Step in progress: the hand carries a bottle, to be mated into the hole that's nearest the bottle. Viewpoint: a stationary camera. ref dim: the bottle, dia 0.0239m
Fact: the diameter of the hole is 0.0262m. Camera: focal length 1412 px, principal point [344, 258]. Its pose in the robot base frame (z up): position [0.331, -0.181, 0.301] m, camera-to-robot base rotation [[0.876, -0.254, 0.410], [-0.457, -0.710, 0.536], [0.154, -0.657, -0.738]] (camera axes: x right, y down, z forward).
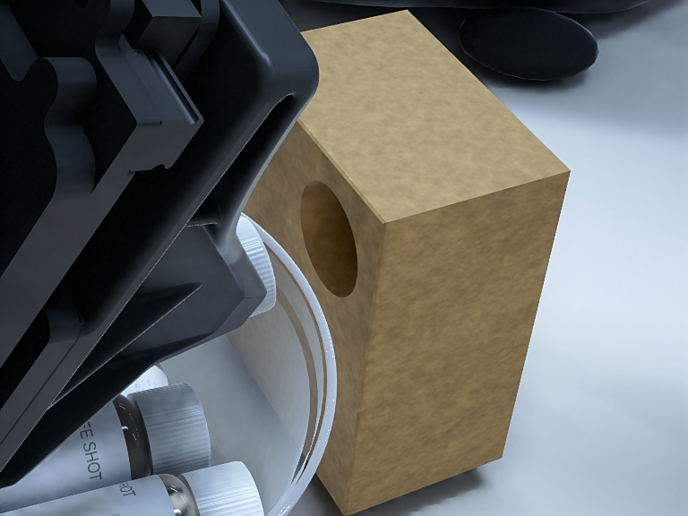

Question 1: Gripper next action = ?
Tilt the bottle's tail end 3 degrees up in the image and 4 degrees toward the camera, pivoting on its leading end. Shift the bottle 1.7 mm toward the camera. Then guide it straight in.
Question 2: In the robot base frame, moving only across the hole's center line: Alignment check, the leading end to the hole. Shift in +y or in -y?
-y
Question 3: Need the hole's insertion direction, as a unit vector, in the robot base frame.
[1.00, 0.00, 0.00]
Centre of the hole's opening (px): [328, 239]
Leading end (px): [256, 261]
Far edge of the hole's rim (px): [305, 245]
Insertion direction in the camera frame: [0.88, -0.25, 0.41]
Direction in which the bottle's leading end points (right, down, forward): [0.89, -0.31, 0.34]
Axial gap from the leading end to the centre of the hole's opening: 16.6 mm
